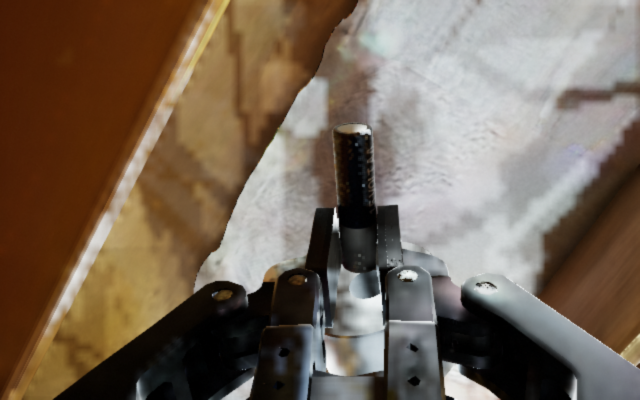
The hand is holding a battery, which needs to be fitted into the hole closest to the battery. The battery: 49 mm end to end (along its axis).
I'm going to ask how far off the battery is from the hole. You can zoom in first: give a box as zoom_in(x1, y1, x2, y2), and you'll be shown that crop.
zoom_in(190, 60, 450, 320)
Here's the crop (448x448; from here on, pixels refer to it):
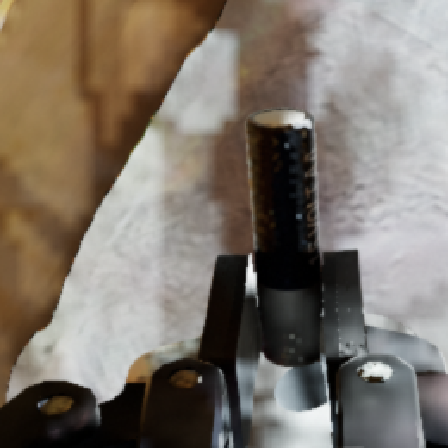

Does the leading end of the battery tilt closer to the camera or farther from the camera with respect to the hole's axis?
Closer

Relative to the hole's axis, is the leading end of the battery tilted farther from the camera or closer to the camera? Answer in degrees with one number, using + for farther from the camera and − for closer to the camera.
-3

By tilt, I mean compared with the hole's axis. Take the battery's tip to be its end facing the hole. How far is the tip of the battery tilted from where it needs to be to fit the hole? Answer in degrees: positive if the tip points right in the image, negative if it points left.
-15°
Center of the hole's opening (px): (307, 385)
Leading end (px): (293, 356)
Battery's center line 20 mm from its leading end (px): (287, 265)
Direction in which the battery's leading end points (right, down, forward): [0.08, 0.92, 0.39]
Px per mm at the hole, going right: 4.9
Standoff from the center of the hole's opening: 7.9 mm
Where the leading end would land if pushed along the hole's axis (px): (305, 386)
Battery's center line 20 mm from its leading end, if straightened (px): (262, 273)
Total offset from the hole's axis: 0.5 mm
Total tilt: 15°
